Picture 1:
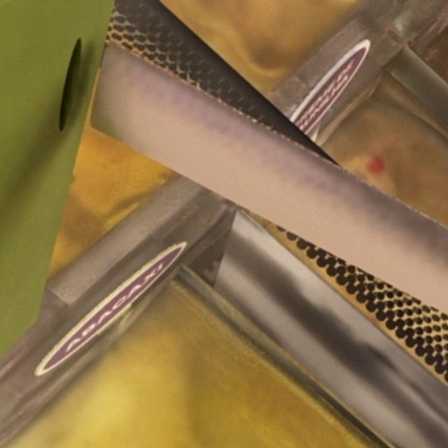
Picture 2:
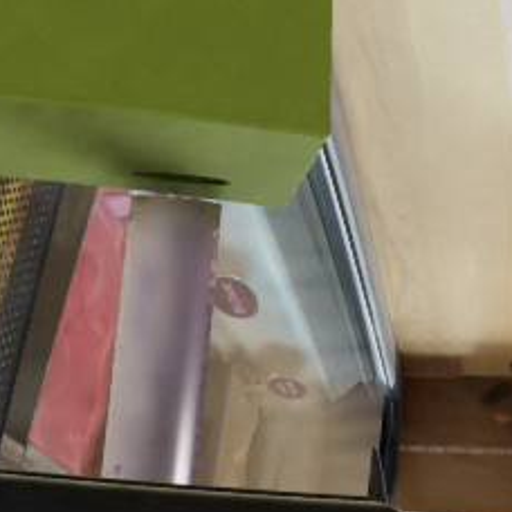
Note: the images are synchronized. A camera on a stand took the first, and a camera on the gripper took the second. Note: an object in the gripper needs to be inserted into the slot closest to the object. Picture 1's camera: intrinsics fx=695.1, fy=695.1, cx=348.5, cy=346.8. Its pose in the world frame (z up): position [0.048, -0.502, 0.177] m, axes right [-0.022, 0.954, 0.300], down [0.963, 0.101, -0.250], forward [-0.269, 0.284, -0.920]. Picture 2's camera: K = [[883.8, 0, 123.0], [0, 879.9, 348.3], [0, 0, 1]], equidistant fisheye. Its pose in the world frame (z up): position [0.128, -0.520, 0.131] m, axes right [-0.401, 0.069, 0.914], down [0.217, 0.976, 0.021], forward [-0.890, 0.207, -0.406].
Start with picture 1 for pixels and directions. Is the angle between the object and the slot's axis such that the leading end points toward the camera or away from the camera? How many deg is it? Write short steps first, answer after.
If it were straight, the object would be seen about 72° from end-on
It's seen about 76° from end-on
Its back end leans 76 - 72 = 4° away from the camera, so its leading end points toward the camera
=> toward, 4°
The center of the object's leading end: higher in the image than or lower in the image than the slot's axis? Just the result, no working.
higher
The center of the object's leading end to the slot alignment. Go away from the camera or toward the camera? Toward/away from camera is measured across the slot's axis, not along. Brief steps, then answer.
Picture 1: leading end at (99, 84), slot at (69, 87)
Picture 2: leading end at (176, 199), slot at (181, 178)
Let g be the gap along the axis, d the offset away from picture 1's camera, and s the offset downward in picture 1
s ≈ -2.7 mm
In picture 1 it looks 3.5 mm out along the axis: 0.94 g + 0.34 d = 3.5
In picture 2 it looks -0.6 mm across the axis (right is positive): -0.64 d - 0.77 s = -0.6
Solving: g = 2.2 mm, d = 4.2 mm
=> toward
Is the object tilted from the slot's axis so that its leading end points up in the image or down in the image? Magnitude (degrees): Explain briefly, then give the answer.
Leading end at (99, 84)
50 mm back along its center line: (375, 234)
If it were straight, that would be at (369, 249)
The difference has a component of 17.2 px up in the image
At about 5.94 px/mm, that's 17.2 / 5.94 = 2.9 mm
Its back end leans asin(2.9 / 50) = 3° that way, so its leading end points down in the image
=> down, 3°
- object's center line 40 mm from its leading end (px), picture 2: (154, 421)
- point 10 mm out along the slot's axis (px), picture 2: (176, 231)
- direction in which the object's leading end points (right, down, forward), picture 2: [0.10, -0.99, 0.10]
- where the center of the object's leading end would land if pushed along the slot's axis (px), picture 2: (177, 188)
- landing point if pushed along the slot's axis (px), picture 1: (86, 76)
